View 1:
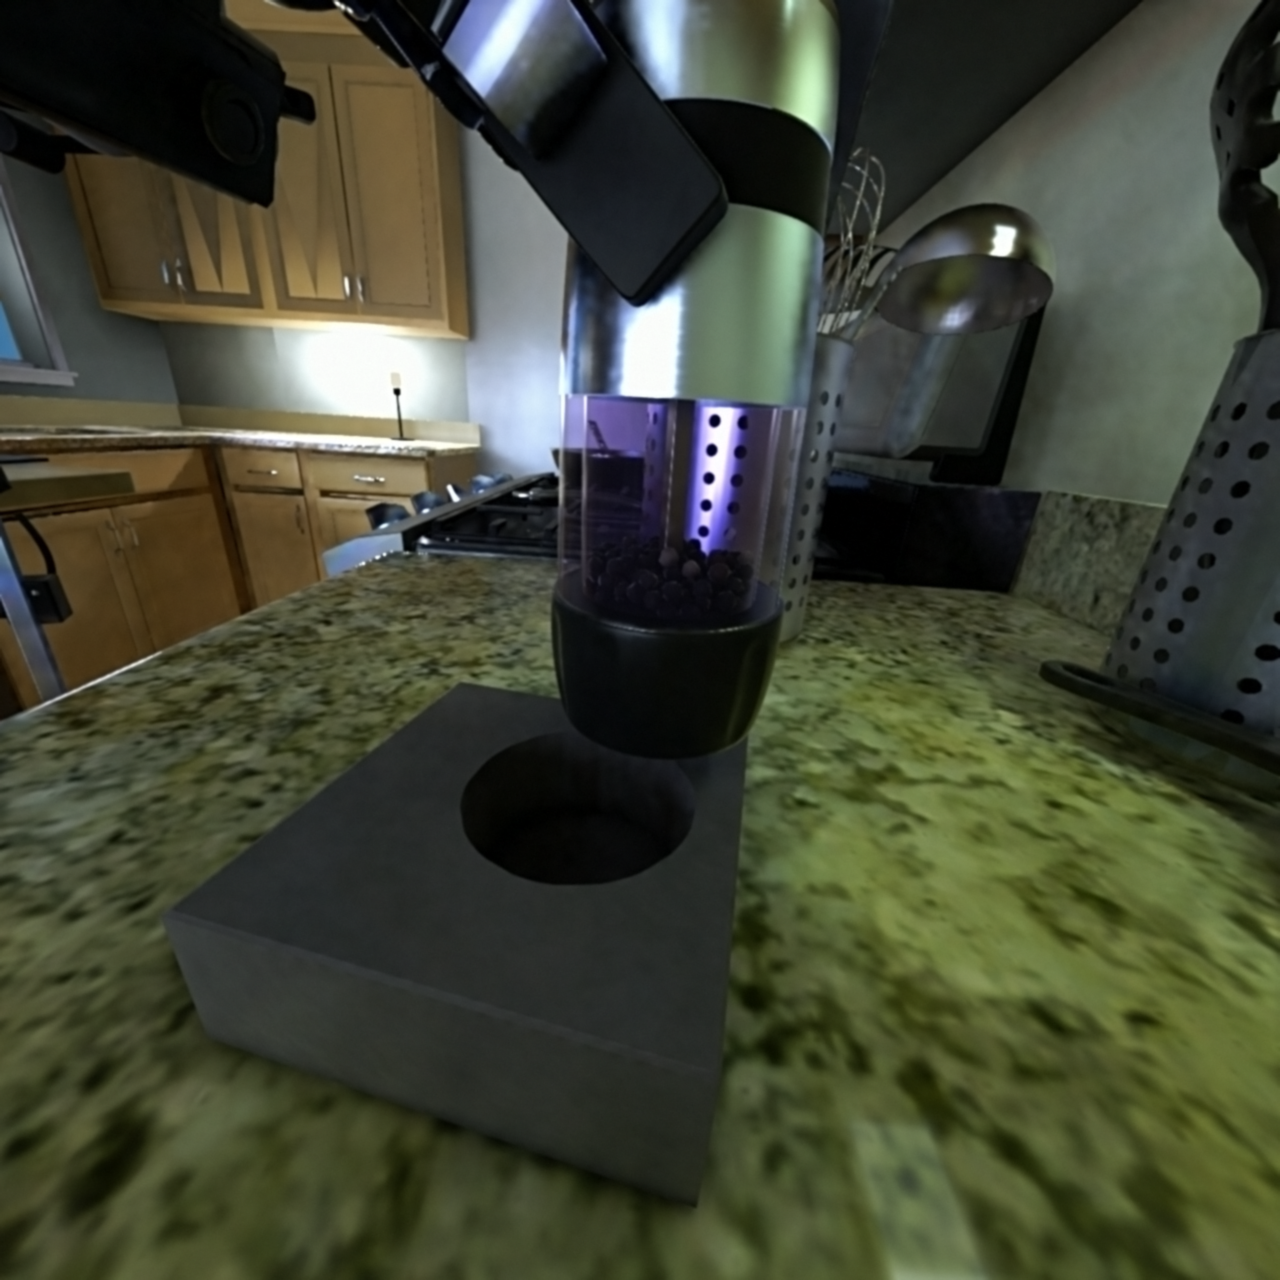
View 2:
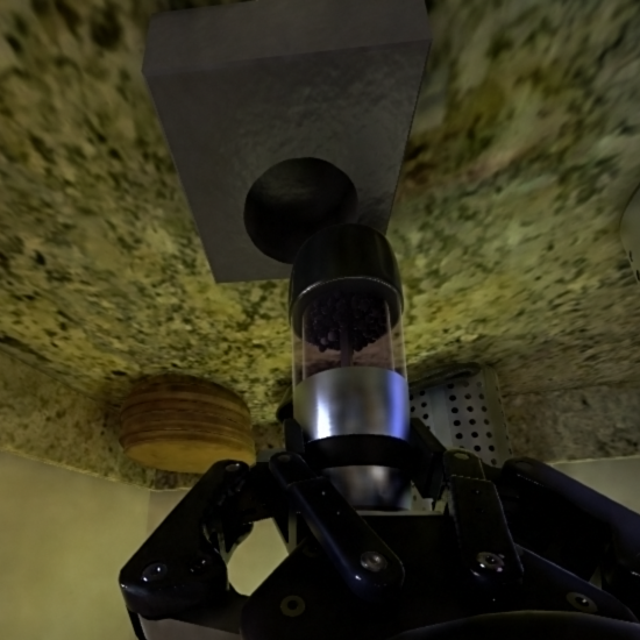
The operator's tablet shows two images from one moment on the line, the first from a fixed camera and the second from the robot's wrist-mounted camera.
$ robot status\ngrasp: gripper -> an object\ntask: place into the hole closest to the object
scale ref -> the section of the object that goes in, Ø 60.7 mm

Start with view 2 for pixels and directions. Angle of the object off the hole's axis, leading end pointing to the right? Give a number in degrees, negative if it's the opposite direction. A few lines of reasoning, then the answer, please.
Leading end at (341, 264)
50 mm back along its center line: (346, 341)
If it were straight, that would be at (347, 341)
The difference has a component of 1.7 px to the left
At about 1.96 px/mm, that's 1.7 / 1.96 = 0.9 mm
Its back end leans asin(0.9 / 50) = 1° that way, so its leading end points to the right
Answer: 1
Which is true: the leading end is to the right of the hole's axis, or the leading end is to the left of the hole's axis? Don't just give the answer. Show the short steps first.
Leading end at (341, 264), hole at (300, 219)
Gap along the axis ≈ 17.1 mm
Pushed straight in, it lands at (340, 240)
Its miss has a component of 38.1 px to the right
Scale that way ≈ 1.82 px/mm
Offset = 38.1 / 1.82 = 20.9 mm
Answer: Right
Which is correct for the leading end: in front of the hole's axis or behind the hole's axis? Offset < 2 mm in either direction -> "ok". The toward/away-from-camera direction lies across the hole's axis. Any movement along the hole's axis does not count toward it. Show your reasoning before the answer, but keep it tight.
View 2: leading end at (341, 264), hole at (300, 219)
View 1: leading end at (658, 707), hole at (581, 792)
Let g be the gap along the axis, d the offset away from view 2's camera, and s the offset to the right in view 2
s ≈ 21.0 mm
In view 2 it looks 22.9 mm out along the axis: 0.64 g + 0.76 d - 0.06 s = 22.9
In view 1 it looks 23.4 mm out along the axis: 0.78 g - 0.15 d + 0.6 s = 23.4
Solving: g = 17.2 mm, d = 17.3 mm
Answer: Behind
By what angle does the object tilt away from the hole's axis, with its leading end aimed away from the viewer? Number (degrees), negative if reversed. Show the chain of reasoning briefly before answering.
Leading end at (341, 264)
50 mm back along its center line: (346, 341)
If it were straight, that would be at (347, 341)
The difference has a component of 0.2 px toward the viewer
At about 1.1 px/mm, that's 0.2 / 1.1 = 0.2 mm
Its back end leans asin(0.2 / 50) = 0° that way
Answer: 0
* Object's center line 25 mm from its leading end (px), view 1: (664, 627)
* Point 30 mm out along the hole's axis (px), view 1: (583, 693)
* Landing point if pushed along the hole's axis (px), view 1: (654, 757)
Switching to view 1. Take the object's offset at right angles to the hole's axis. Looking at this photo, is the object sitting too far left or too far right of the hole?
It's sitting too far right.
